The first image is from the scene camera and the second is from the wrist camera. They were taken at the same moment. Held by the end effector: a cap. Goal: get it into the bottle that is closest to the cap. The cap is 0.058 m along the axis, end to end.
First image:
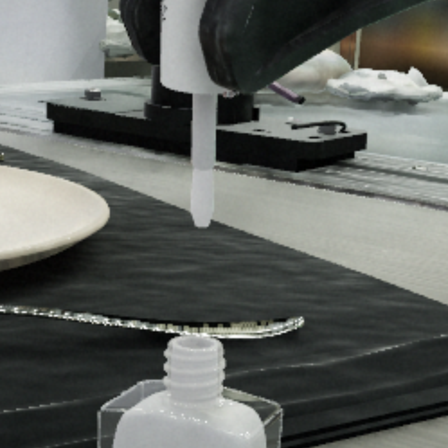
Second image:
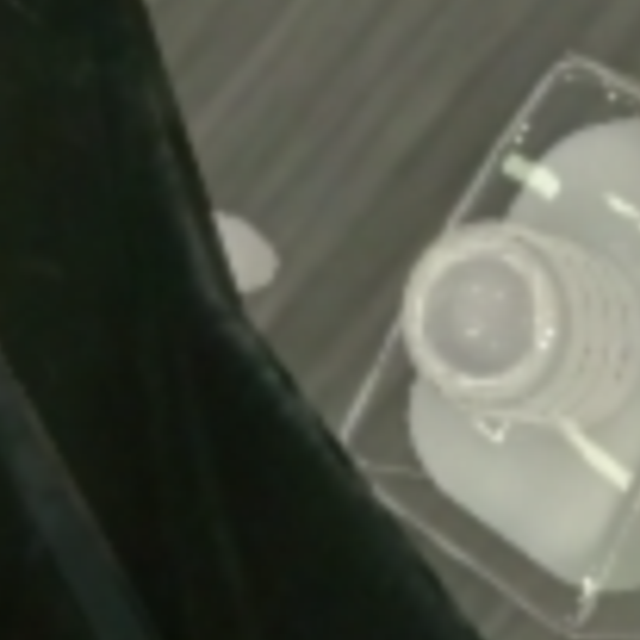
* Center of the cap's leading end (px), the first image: (201, 225)
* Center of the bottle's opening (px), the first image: (195, 342)
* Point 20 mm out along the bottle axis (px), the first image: (200, 242)
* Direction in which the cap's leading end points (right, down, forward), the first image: [-0.06, 0.93, 0.36]
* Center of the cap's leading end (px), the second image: (262, 265)
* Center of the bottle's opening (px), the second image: (476, 315)
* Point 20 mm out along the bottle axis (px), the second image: (326, 277)
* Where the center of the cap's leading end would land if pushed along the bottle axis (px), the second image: (444, 310)
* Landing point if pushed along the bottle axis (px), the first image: (195, 345)

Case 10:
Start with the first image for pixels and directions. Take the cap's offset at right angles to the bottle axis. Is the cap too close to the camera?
Yes.

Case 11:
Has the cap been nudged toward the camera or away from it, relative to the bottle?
Toward it

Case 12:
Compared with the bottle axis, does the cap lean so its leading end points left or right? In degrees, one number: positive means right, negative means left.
+1.4

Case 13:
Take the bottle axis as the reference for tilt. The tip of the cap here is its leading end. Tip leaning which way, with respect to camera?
Away from the camera.

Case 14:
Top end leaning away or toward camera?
toward
